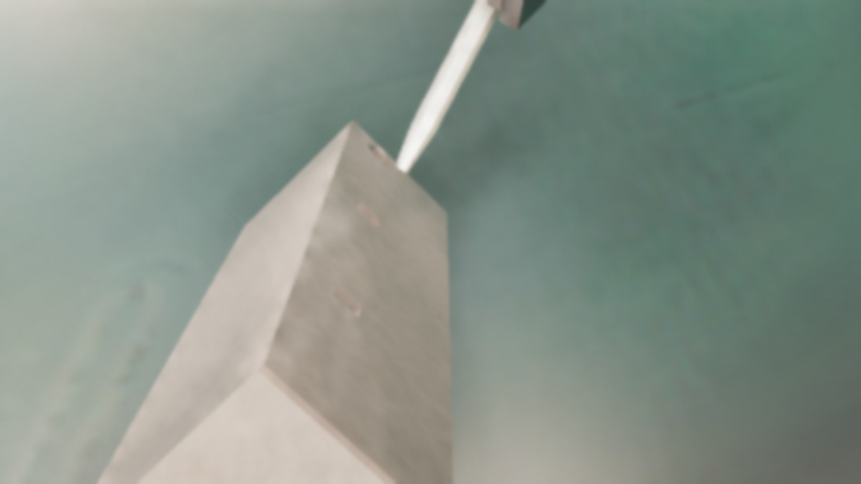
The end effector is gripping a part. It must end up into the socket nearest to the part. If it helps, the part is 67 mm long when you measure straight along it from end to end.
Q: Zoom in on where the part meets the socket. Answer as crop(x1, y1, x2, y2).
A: crop(290, 0, 560, 270)
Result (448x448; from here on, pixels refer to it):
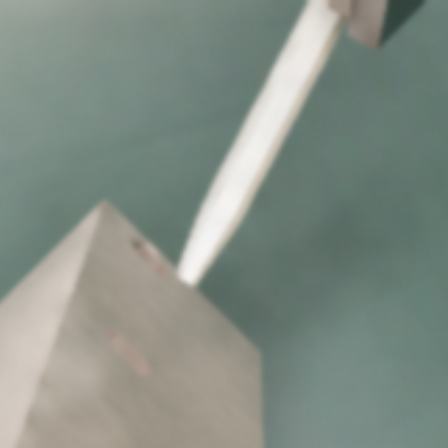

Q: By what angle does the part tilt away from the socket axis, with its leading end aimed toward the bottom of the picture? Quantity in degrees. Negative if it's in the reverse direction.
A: 18

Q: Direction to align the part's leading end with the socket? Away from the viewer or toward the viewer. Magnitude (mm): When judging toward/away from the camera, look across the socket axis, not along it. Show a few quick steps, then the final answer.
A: Leading end at (185, 280), socket at (129, 353)
Gap along the axis ≈ 9.7 mm
Pushed straight in, it lands at (120, 342)
Its miss has a component of 1.6 px away from the viewer
Scale that way ≈ 2.32 px/mm
Offset = 1.6 / 2.32 = 0.7 mm
So: 0.7 mm toward

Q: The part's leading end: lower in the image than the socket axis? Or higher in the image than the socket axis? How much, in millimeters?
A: 1.5 mm higher
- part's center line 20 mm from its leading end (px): (275, 109)
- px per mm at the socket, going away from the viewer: 2.3
